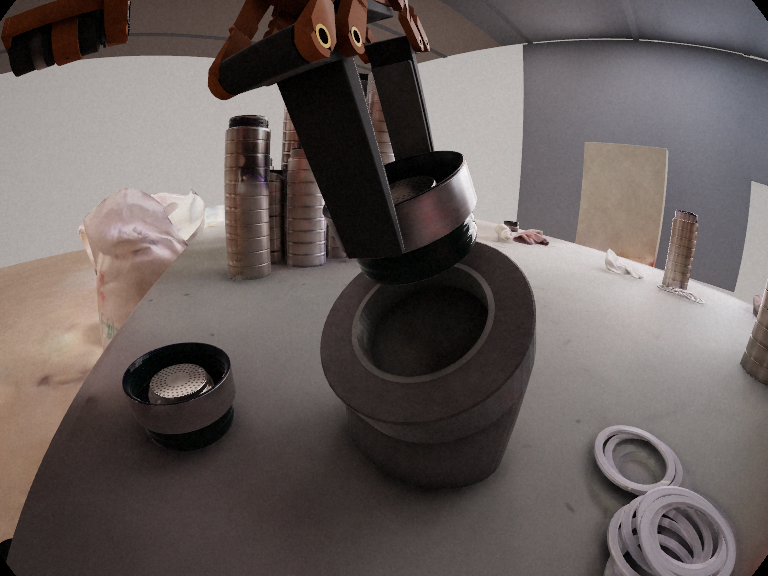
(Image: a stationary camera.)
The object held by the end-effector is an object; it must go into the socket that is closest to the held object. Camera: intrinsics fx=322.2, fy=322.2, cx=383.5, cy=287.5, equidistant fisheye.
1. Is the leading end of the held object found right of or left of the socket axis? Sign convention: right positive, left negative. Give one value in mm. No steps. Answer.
12.4
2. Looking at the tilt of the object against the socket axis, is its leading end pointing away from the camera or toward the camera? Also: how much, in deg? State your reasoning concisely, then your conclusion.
If it were straight, the object would be seen about 52° from end-on
It's seen about 62° from end-on
Its back end leans 62 - 52 = 10° away from the camera, so its leading end points toward the camera
Answer: Toward, 10°
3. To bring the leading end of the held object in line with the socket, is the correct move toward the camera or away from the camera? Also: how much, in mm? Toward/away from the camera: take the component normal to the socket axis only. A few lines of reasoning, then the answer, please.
Leading end at [418, 247], socket at [419, 314]
Gap along the axis ≈ 9.7 mm
Pushed straight in, it lands at [424, 260]
Its miss has a component of 46.6 px away from the camera
Scale that way ≈ 1.47 px/mm
Offset = 46.6 / 1.47 = 31.7 mm
Answer: Toward, 31.7 mm
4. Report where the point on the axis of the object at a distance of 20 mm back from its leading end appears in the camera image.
[404, 211]
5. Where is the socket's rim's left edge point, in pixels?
[357, 340]
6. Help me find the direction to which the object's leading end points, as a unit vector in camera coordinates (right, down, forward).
[0.37, 0.76, 0.54]
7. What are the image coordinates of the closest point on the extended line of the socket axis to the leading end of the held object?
[412, 300]
